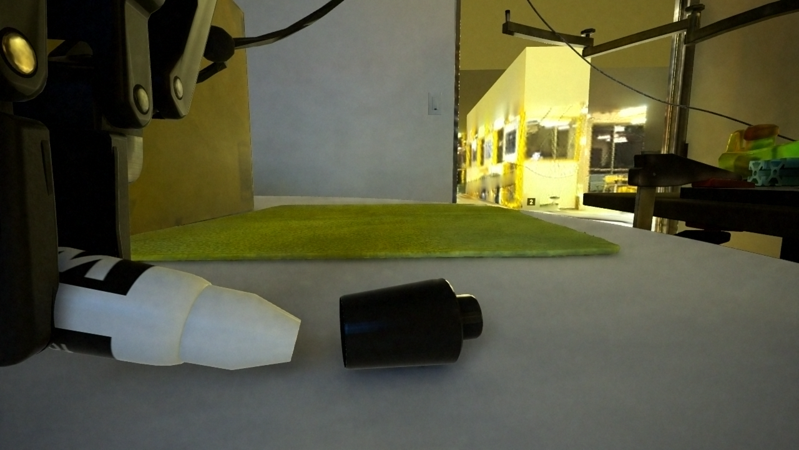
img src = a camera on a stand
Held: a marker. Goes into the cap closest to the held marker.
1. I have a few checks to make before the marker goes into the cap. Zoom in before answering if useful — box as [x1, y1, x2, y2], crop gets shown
[0, 70, 380, 450]
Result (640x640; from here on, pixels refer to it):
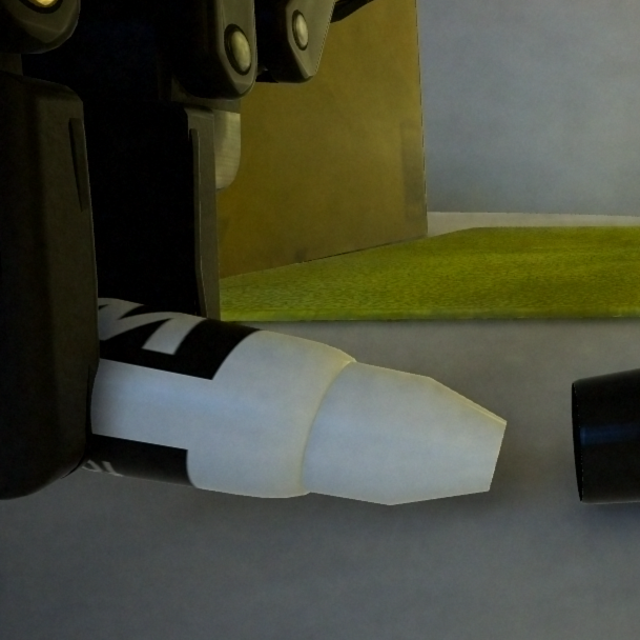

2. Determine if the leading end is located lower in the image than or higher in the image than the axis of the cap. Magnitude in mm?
lower, 0.6 mm

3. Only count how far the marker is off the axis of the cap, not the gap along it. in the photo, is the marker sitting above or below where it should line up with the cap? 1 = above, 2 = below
2

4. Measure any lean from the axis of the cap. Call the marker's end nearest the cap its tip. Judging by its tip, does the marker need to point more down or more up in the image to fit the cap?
up

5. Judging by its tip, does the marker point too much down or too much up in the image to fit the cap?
down
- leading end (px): [497, 455]
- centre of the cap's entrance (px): [579, 440]
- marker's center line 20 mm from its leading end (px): [320, 421]
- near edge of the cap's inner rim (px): [583, 439]
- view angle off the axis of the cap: 86°
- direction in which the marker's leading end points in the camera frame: [0.95, 0.25, 0.18]
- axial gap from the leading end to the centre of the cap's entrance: 9.8 mm
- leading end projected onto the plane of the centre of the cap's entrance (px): [581, 445]
